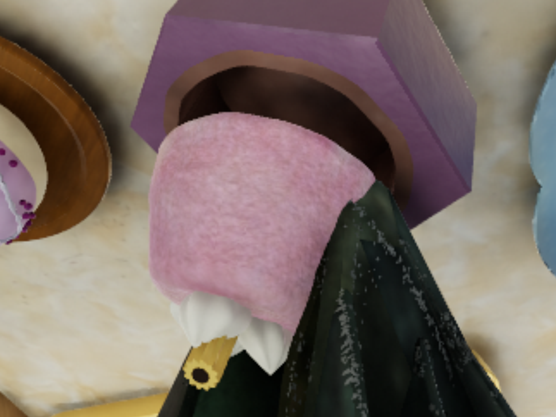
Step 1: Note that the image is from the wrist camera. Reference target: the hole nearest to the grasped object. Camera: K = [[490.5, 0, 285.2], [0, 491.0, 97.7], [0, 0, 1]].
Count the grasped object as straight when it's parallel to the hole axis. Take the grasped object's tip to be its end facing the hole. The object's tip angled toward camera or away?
toward
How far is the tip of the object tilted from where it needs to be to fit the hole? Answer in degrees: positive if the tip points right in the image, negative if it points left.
-6.7°
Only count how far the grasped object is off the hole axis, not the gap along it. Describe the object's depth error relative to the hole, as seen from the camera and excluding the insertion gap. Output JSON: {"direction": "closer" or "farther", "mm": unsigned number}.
{"direction": "closer", "mm": 3.2}
